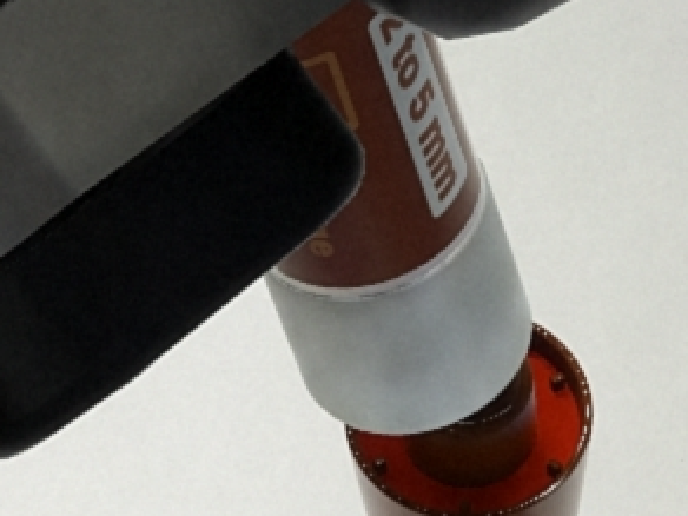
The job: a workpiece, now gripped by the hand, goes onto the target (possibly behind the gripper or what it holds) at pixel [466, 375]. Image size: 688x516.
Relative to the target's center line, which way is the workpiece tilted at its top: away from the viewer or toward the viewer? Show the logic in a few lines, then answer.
Leading end at (416, 342)
30 mm back along its center line: (320, 75)
If it were straight, that would be at (402, 119)
The difference has a component of 55.7 px away from the viewer
At about 11.86 px/mm, that's 55.7 / 11.86 = 4.7 mm
Its top leans asin(4.7 / 30) = 9° that way, so its leading end points toward the viewer
Answer: away

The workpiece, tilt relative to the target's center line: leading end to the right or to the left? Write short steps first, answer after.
Leading end at (416, 342)
30 mm back along its center line: (320, 75)
If it were straight, that would be at (402, 119)
The difference has a component of 79.5 px to the left
At about 14.27 px/mm, that's 79.5 / 14.27 = 5.6 mm
Its top leans asin(5.6 / 30) = 11° that way, so its leading end points to the right
Answer: right
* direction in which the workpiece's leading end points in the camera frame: [0.25, 0.63, 0.74]
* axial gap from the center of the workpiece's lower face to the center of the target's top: 6.0 mm
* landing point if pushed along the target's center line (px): (419, 383)
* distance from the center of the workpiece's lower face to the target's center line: 3.6 mm
